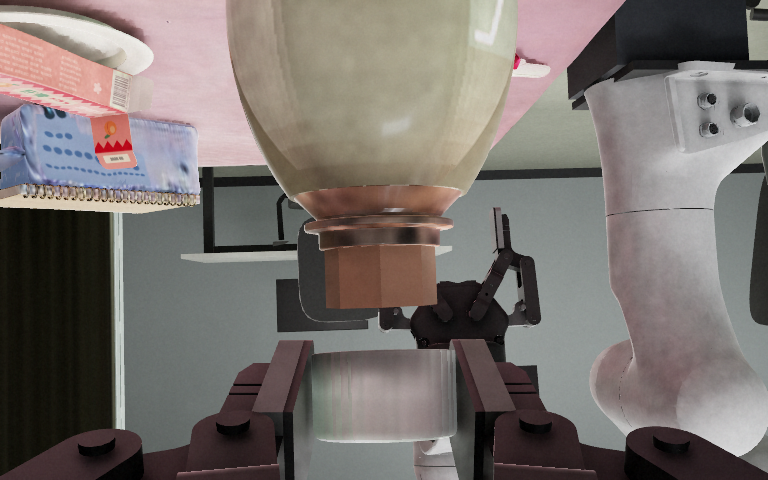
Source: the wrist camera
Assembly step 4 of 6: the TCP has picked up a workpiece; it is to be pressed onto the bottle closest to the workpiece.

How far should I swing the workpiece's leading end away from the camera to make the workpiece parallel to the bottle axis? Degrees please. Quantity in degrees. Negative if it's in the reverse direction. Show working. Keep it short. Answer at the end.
Leading end at [383, 352]
10 mm back along its center line: [385, 404]
If it were straight, that would be at [385, 403]
The difference has a component of 1.0 px closer to the camera
At about 0.78 px/mm, that's 1.0 / 0.78 = 1.3 mm
Its back end leans asin(1.3 / 10) = 7° that way, so its leading end points farther from the camera
So: -7
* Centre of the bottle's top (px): [382, 306]
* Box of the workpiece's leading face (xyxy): [311, 348, 456, 356]
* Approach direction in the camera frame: [-0.03, -1.00, 0.06]
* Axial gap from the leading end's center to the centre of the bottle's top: 8.9 mm
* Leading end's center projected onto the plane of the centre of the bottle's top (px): [382, 307]
